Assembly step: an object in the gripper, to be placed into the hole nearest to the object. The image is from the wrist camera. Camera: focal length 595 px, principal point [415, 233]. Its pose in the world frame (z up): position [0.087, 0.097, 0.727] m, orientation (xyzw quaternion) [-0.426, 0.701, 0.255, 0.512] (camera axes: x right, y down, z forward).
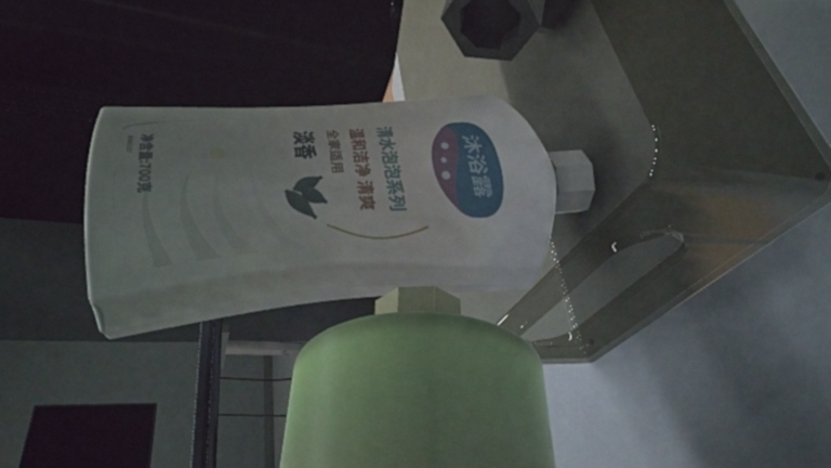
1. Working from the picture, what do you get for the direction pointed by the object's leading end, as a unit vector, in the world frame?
[0.98, 0.08, -0.15]

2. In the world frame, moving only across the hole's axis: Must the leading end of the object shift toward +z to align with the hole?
Yes

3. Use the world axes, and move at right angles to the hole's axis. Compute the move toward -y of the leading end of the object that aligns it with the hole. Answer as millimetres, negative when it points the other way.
7.4

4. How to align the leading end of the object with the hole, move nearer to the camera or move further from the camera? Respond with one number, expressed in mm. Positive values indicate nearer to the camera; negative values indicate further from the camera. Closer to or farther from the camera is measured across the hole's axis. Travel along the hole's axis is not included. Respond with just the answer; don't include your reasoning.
7.6

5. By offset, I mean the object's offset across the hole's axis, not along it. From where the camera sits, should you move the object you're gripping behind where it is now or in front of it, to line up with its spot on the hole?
In front

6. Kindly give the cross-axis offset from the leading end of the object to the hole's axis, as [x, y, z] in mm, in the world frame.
[0.7, -7.4, 2.0]

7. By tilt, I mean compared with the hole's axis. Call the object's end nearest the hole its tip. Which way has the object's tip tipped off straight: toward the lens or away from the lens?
Away from the lens, by 1.9°.

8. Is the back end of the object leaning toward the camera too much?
Yes

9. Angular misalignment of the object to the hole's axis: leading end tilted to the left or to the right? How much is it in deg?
Left, 11.9 degrees

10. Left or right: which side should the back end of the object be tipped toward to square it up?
Left
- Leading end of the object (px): [418, 308]
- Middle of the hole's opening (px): [489, 22]
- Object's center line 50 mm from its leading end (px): [417, 456]
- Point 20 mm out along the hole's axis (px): [483, 47]
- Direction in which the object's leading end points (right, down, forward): [0.01, -0.79, 0.61]
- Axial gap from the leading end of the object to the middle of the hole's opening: 160.9 mm
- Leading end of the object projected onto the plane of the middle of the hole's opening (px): [486, 36]
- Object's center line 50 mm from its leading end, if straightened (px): [382, 453]
